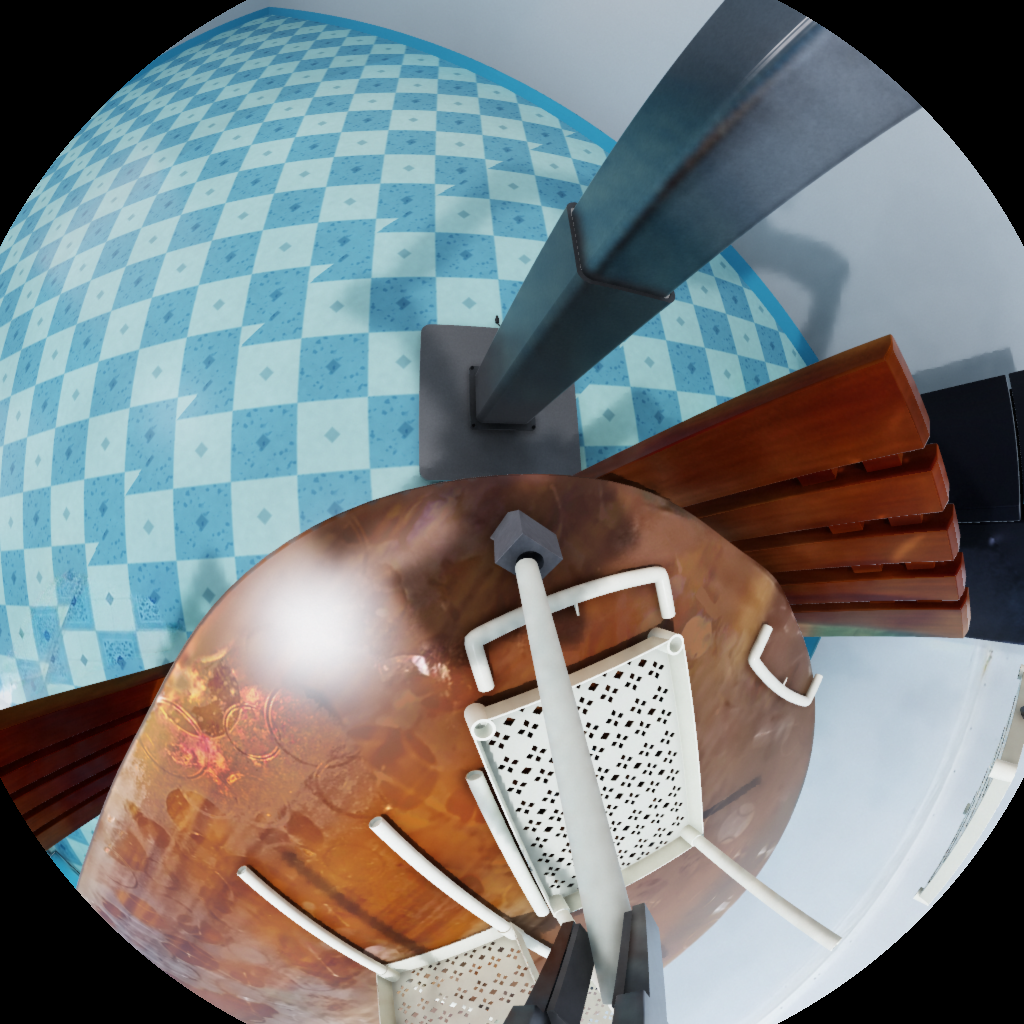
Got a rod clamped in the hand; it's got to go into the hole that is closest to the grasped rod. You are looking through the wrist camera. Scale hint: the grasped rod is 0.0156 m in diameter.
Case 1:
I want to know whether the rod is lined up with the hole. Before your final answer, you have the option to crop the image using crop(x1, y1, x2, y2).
crop(460, 530, 570, 640)
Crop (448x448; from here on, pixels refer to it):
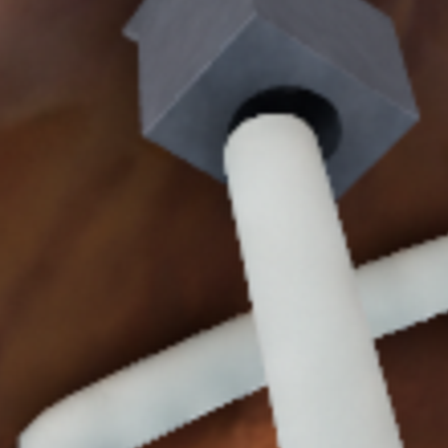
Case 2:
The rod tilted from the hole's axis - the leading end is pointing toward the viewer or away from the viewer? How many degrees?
Away, 1°
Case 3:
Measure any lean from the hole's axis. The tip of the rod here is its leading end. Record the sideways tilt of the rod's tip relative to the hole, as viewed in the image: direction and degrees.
Left, 3°
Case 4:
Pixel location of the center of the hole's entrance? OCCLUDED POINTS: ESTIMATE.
[284, 133]
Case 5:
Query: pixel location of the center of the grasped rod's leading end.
[270, 151]
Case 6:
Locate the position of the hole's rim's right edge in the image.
[341, 124]
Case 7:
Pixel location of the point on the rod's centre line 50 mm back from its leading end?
[318, 354]
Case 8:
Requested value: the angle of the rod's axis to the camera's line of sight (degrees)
36°
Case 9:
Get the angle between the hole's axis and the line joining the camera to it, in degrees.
37°
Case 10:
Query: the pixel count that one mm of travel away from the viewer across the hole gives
4.8
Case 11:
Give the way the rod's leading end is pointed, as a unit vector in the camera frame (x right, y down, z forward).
[-0.10, -0.46, 0.88]
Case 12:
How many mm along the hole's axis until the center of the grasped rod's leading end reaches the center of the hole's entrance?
4.4 mm
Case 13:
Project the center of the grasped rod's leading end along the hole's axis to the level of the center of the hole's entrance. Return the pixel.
[268, 136]
